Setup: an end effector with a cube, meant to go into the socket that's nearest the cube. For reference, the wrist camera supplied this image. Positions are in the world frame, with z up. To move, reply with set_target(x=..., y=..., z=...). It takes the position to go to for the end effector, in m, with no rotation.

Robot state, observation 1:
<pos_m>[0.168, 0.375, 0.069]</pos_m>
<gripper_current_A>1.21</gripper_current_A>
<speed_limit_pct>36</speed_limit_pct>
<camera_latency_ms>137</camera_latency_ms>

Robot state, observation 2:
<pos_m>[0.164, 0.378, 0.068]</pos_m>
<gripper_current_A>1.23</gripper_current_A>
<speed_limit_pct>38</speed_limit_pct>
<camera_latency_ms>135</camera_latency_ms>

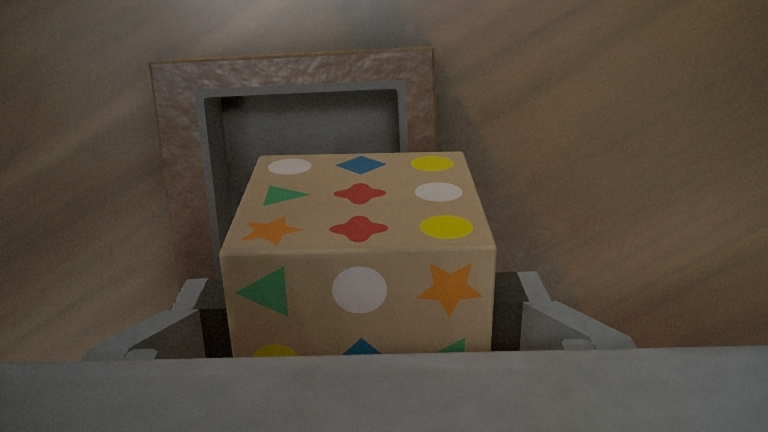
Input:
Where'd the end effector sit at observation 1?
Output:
[0.168, 0.375, 0.069]
